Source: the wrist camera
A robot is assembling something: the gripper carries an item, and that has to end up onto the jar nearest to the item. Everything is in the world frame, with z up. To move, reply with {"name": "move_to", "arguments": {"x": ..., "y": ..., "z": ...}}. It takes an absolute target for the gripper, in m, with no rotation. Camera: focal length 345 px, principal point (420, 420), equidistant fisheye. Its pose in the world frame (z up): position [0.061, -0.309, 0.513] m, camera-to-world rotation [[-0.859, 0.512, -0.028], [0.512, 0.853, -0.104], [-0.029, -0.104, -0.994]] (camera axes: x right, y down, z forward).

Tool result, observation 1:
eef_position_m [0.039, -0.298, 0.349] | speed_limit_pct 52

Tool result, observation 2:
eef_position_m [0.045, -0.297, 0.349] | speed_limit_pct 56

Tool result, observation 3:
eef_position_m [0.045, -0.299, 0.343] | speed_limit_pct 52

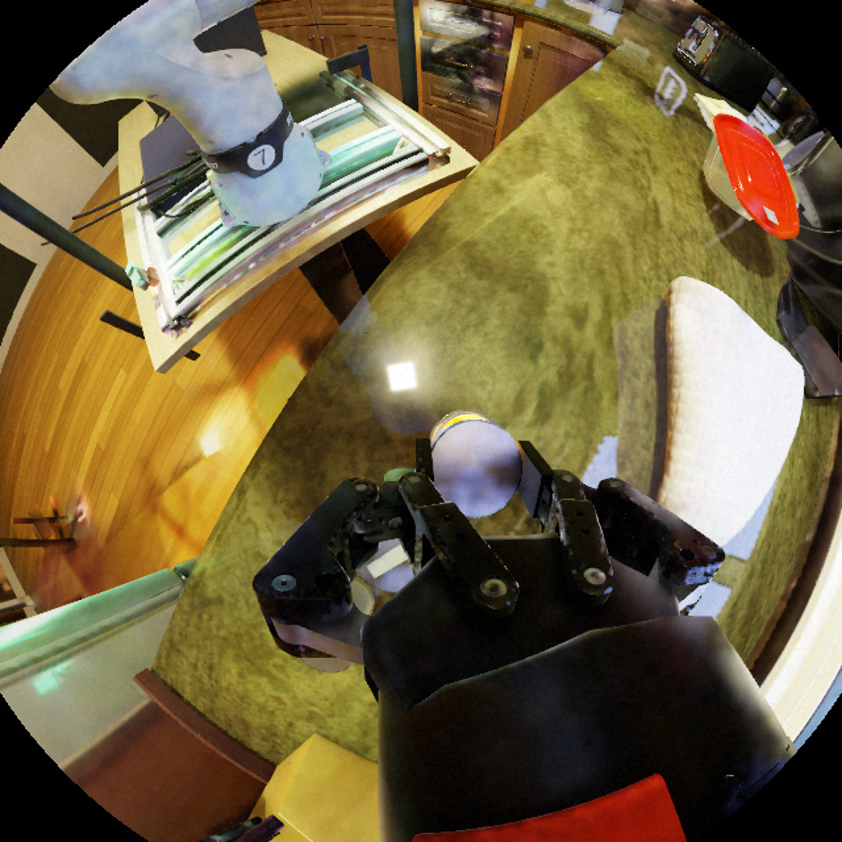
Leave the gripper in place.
{"name": "move_to", "arguments": {"x": 0.045, "y": -0.299, "z": 0.343}}
